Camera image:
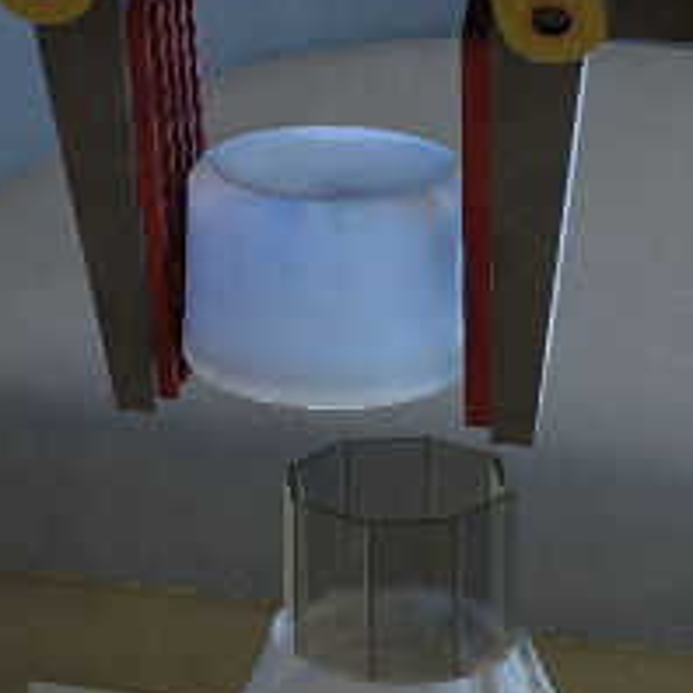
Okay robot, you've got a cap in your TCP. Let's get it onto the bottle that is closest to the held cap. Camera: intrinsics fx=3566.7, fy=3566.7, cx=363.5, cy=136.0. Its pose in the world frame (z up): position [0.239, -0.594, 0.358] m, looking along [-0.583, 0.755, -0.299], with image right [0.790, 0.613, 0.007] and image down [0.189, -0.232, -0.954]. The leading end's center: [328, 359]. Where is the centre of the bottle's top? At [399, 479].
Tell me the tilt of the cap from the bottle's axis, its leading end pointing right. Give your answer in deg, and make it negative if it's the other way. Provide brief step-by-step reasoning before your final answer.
Leading end at [328, 359]
20 mm back along its center line: [332, 185]
If it were straight, that would be at [329, 185]
The difference has a component of 2.7 px right
At about 9.28 px/mm, that's 2.7 / 9.28 = 0.3 mm
Its upper end leans asin(0.3 / 20) = 1° that way, so its leading end points left
=> -1
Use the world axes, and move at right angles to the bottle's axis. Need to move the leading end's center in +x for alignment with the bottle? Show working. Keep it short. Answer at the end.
Move right ≈ 7.8 mm, along [0.79, 0.61, 0.00]
Move away from the camera ≈ 0.7 mm, along [-0.61, 0.79, 0.00]
x: 7.8 × 0.79 + 0.7 × -0.61 = 5.7 mm
=> Yes
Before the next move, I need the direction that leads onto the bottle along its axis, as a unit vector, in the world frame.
[0.00, 0.00, -1.00]
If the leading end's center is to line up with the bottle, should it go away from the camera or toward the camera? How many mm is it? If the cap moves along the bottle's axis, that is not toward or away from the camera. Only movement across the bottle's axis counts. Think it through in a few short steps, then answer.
Leading end at [328, 359], bottle at [399, 479]
Gap along the axis ≈ 14.4 mm
Pushed straight on, it lands at [328, 480]
Its miss has a component of 2.4 px toward the camera
Scale that way ≈ 3.53 px/mm
Offset = 2.4 / 3.53 = 0.7 mm
=> Away, 0.7 mm
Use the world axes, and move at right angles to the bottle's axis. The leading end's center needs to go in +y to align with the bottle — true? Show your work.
Move right ≈ 7.8 mm, along [0.79, 0.61, 0.00]
Move away from the camera ≈ 0.7 mm, along [-0.61, 0.79, 0.00]
y: 7.8 × 0.61 + 0.7 × 0.79 = 5.3 mm
=> Yes
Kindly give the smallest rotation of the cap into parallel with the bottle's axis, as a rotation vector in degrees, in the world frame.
[0, -1, 0]
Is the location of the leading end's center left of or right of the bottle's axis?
Left
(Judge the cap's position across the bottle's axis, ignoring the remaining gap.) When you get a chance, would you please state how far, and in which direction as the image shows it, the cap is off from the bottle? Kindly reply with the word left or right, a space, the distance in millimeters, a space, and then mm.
left 7.8 mm
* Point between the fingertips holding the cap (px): [338, 336]
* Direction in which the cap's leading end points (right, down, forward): [-0.02, 0.95, 0.30]
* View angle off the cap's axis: 69°
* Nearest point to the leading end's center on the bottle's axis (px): [400, 357]
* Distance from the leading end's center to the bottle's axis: 7.9 mm
